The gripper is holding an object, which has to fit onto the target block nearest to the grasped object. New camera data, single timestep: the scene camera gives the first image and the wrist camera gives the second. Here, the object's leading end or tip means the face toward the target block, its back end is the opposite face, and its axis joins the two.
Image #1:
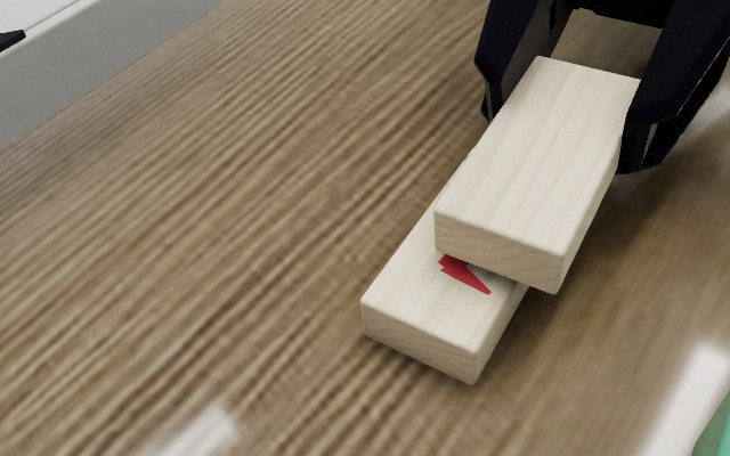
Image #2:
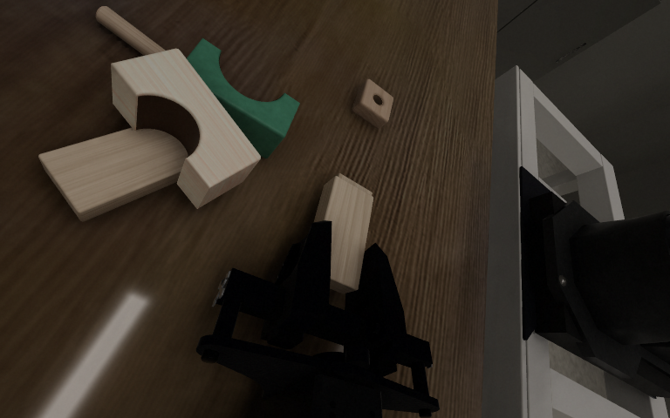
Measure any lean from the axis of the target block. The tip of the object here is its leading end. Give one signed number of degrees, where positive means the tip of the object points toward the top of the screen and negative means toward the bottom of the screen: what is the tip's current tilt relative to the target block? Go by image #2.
-1.8
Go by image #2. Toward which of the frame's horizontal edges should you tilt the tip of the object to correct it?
Toward the top edge
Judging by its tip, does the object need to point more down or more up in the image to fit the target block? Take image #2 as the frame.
up
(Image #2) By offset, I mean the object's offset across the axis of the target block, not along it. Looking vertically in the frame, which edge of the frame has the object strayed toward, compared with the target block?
The bottom edge
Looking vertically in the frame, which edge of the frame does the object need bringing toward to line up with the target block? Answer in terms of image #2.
The top edge
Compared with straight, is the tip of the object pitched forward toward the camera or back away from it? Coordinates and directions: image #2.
The tip is pitched forward toward the camera.
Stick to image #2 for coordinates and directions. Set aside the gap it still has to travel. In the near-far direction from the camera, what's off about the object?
It's too near the camera.
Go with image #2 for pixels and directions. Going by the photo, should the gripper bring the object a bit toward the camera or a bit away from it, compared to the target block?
A bit away from the camera, 19 mm.
